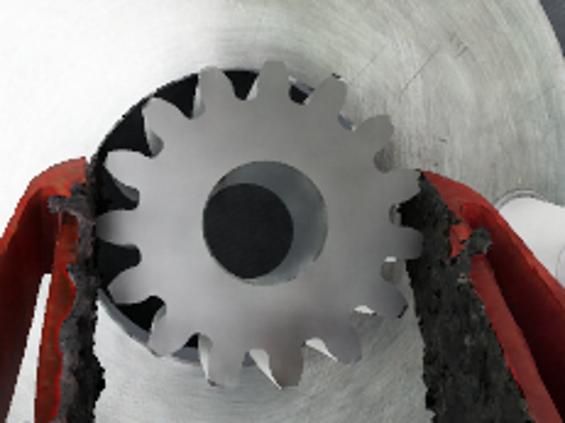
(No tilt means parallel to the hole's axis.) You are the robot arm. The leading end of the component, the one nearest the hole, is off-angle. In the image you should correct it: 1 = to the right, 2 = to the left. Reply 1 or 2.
2

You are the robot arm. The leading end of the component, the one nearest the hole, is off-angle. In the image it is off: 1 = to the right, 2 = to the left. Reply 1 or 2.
1

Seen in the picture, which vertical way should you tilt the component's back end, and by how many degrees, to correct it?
Down, 15°

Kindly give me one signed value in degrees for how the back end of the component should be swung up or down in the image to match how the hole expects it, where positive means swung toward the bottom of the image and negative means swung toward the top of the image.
+15°
